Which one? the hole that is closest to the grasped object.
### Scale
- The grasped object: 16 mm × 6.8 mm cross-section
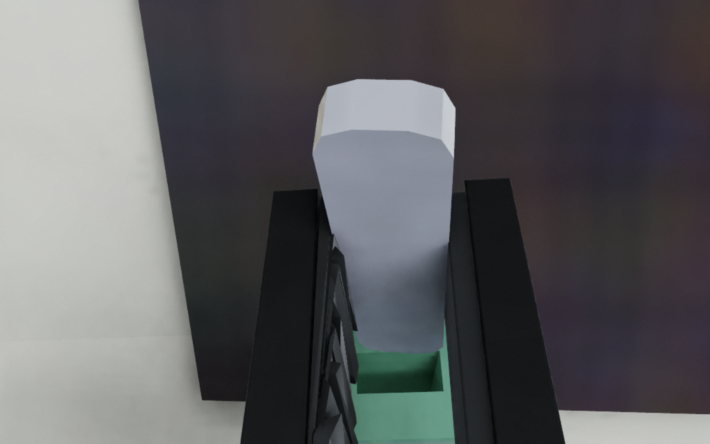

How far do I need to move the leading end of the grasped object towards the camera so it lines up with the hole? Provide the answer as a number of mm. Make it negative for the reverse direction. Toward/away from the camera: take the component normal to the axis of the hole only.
0
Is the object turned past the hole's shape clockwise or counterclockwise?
clockwise
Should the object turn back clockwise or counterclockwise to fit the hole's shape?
counterclockwise
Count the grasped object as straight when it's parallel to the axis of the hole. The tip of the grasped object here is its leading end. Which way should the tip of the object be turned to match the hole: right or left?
Left
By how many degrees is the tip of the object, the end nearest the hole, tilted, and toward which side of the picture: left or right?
4° to the right
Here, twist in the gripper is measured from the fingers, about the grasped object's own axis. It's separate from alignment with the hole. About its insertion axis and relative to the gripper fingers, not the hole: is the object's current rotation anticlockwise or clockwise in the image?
clockwise
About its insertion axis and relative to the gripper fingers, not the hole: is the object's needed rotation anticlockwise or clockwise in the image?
anticlockwise
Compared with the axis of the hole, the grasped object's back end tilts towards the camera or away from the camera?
Towards
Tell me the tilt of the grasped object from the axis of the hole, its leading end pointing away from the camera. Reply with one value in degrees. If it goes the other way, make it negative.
5
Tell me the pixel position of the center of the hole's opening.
(399, 372)
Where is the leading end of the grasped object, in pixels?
(402, 336)
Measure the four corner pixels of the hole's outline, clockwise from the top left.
(355, 353), (439, 350), (443, 391), (357, 393)
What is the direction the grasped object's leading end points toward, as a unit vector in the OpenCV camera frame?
[0.08, 0.47, 0.88]
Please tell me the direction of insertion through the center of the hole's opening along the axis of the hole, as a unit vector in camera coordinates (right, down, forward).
[0.00, 0.54, 0.84]
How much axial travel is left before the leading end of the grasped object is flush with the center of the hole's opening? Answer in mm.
18 mm
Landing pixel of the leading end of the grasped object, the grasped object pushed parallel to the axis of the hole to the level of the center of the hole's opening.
(398, 370)
